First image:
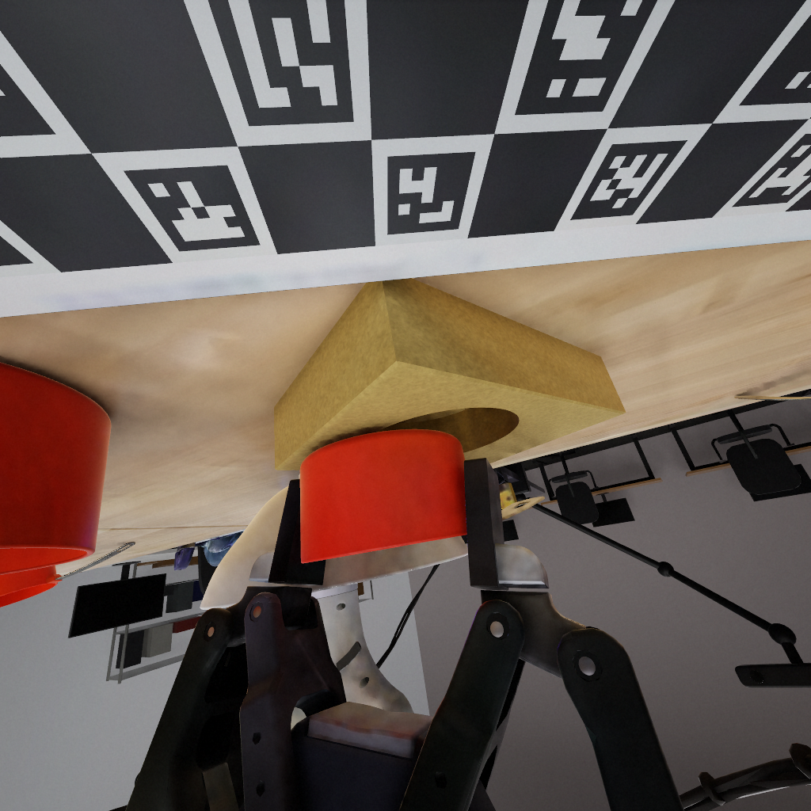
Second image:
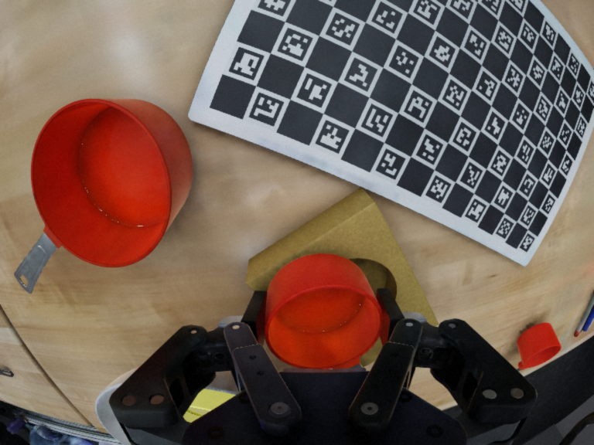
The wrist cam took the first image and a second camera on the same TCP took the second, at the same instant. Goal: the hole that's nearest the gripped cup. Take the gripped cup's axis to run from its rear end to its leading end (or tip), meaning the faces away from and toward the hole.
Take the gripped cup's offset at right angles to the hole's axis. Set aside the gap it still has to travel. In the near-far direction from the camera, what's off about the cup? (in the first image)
It's too near the camera.

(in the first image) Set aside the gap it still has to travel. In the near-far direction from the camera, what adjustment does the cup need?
Move it farther from the camera.

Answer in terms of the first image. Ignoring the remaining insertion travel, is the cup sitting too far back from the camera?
No.

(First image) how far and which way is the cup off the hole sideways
22.8 mm left

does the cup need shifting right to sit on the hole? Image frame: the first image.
yes
